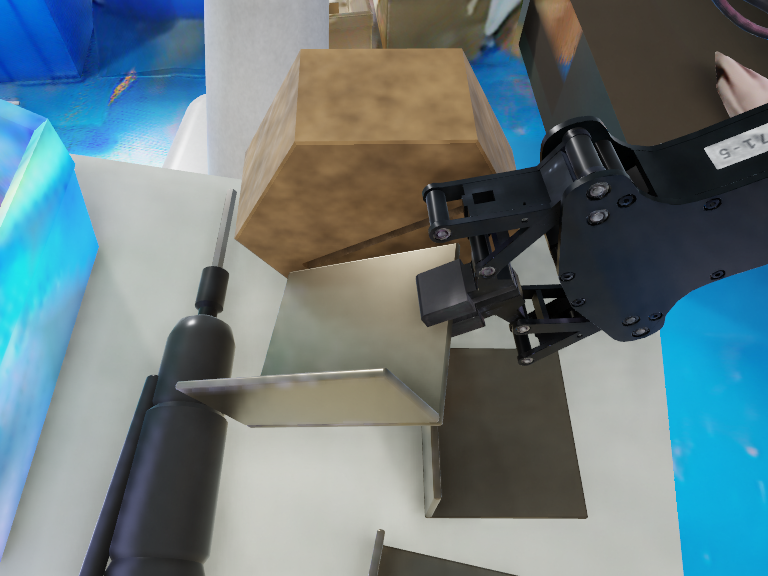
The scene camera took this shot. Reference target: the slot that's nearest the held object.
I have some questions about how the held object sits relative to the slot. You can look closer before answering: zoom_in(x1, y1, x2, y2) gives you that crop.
zoom_in(230, 170, 600, 540)
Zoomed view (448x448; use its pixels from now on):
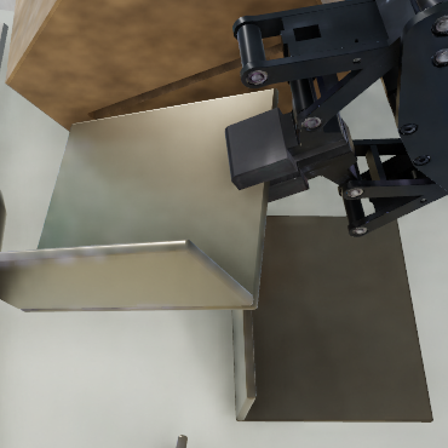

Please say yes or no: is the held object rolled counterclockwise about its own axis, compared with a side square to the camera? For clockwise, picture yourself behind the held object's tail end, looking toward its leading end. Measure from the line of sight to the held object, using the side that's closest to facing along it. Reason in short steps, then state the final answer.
Across its leading end, its midline runs from (75, 124) to (275, 89)
Square to the camera, that would run from (53, 85) to (280, 130)
So it's rolled about 36° counterclockwise
Final answer: yes

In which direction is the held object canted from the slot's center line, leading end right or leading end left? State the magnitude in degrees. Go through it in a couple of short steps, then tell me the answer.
Leading end at (167, 108)
50 mm back along its center line: (140, 245)
If it were straight, that would be at (171, 245)
The difference has a component of 30.7 px left
At about 3.34 px/mm, that's 30.7 / 3.34 = 9.2 mm
Its tail end leans asin(9.2 / 50) = 11° that way, so its leading end points right
Final answer: right, 11°

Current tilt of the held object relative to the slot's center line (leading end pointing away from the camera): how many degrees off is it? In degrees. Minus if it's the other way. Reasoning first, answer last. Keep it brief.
If it were straight, the held object would be seen about 55° from end-on
It's seen about 57° from end-on
Its tail end leans 57 - 55 = 2° away from the camera, so its leading end points toward the camera
Final answer: -2

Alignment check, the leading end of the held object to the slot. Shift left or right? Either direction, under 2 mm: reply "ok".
right

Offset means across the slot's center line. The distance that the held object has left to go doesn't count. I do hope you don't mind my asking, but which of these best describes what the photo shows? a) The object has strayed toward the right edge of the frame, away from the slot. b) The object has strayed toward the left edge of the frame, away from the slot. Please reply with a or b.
b

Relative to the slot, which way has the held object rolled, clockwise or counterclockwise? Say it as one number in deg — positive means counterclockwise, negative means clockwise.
-1
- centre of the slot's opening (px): (186, 81)
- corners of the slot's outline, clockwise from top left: (86, 113), (293, 38), (298, 45), (93, 119)
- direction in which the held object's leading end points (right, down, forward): [0.15, -0.85, 0.50]
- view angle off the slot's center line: 53°
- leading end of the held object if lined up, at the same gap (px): (187, 108)
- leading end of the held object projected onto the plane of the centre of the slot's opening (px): (166, 82)
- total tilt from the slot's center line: 11°
